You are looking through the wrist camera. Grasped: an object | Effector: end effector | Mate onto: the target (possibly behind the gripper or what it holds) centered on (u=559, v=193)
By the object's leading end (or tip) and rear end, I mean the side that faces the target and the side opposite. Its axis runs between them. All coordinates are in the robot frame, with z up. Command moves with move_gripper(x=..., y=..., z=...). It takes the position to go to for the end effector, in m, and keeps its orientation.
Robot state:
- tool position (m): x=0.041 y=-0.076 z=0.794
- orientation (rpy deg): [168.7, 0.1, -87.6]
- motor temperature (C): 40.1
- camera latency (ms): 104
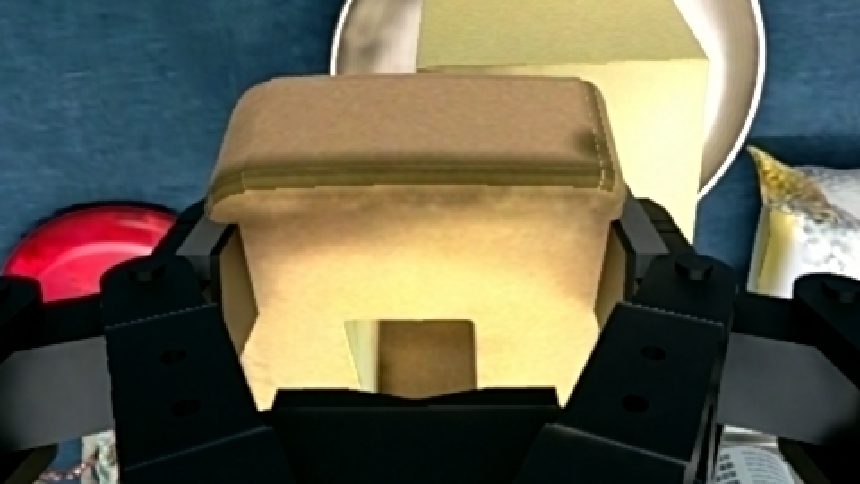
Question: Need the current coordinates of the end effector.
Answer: x=0.041 y=-0.076 z=0.794
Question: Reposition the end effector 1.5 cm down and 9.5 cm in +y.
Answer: move_gripper(x=0.041, y=0.019, z=0.779)
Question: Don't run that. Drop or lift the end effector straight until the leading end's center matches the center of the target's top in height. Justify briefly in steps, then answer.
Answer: Now at x=0.041 y=-0.076 z=0.794
Move by x=0.000 y=0.000 z=-0.020
x: 0.041 + 0.000 = 0.041
y: -0.076 + 0.000 = -0.076
z: 0.794 - 0.020 = 0.774
=> move_gripper(x=0.041, y=-0.076, z=0.774)
